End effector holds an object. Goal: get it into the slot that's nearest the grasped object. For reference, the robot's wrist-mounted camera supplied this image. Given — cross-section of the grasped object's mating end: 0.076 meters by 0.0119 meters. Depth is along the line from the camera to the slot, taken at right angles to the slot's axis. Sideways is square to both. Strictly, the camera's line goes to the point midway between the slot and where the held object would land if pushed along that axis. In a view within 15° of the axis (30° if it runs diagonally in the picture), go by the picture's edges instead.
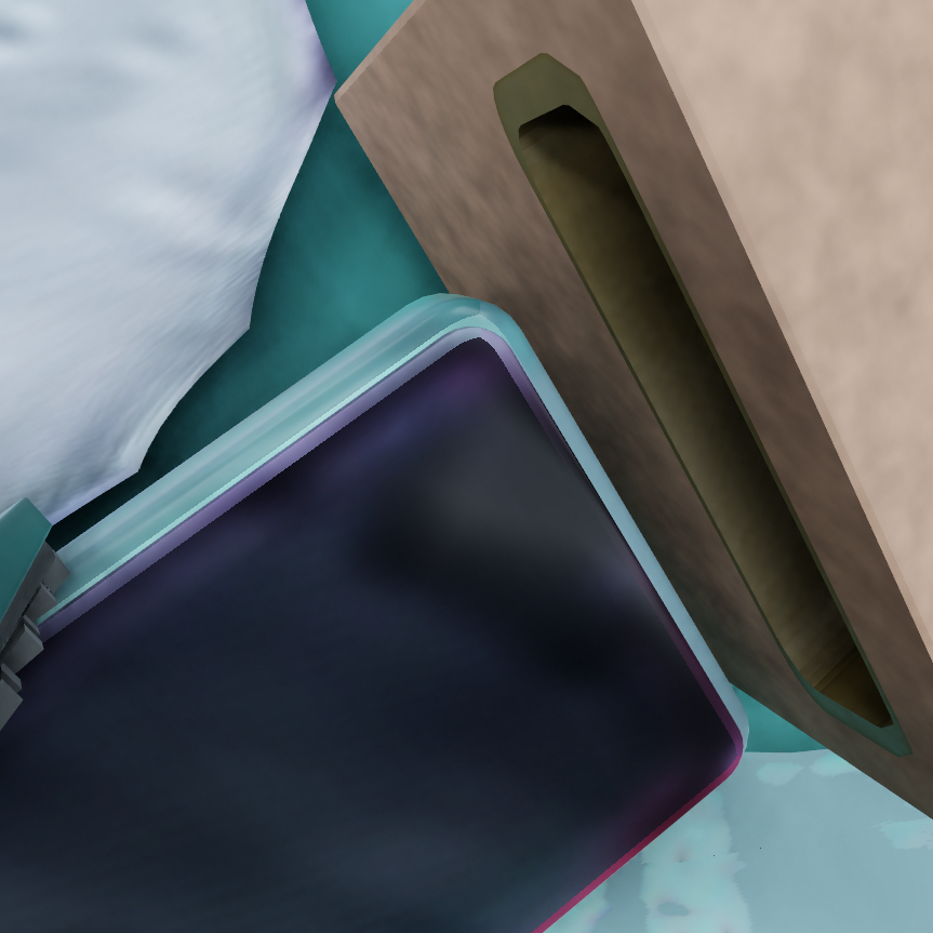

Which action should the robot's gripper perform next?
Tilt the object's back end 3° toward the bottom of the picture and 5° toward the viewer, pivoting on its leading end. Shift the object 16 mm toward the viewer. Then slide it straight in.

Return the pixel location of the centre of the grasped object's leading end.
(627, 526)

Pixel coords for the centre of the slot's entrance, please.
(717, 455)

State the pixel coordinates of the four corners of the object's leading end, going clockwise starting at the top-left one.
(473, 289), (506, 295), (763, 733), (714, 689)

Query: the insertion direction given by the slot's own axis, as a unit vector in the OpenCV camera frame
[0.79, -0.58, 0.20]

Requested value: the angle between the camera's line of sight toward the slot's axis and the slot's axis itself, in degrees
63

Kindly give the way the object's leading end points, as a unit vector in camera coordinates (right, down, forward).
[0.81, -0.58, 0.10]

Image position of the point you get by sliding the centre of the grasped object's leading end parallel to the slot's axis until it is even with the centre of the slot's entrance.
(668, 491)

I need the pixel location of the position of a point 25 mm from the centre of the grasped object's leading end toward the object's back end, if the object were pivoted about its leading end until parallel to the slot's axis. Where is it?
(471, 660)
